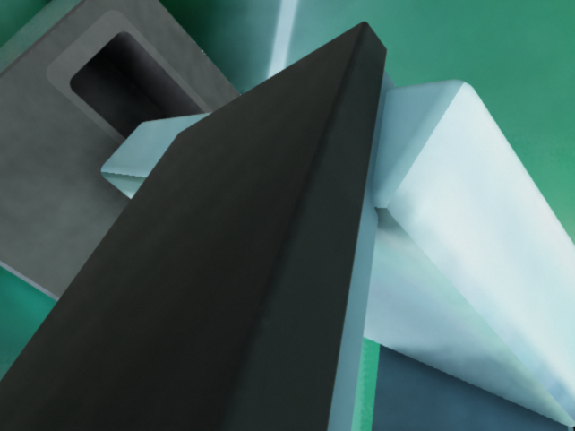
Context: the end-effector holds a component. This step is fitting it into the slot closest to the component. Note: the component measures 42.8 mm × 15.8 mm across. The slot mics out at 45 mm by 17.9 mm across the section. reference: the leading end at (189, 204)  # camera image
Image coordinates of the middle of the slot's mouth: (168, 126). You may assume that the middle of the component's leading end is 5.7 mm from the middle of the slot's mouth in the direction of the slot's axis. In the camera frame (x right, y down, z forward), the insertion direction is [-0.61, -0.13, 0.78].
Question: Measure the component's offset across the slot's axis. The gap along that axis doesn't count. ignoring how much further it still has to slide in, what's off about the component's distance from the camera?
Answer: it's too far

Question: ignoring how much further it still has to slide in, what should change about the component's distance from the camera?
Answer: make it closer

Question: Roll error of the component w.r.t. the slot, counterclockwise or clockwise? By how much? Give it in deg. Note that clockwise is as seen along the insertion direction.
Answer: 0°
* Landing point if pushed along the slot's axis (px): (180, 200)
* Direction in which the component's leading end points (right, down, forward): [-0.59, -0.04, 0.80]

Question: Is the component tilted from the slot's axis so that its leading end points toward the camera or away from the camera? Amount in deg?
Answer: Away, 3°

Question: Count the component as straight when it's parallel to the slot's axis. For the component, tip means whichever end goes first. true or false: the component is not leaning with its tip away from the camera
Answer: false

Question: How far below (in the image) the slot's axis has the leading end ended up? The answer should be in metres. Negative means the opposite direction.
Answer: +0.0163

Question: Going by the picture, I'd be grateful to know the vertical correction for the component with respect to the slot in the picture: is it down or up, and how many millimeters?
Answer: Up, 16.3 mm
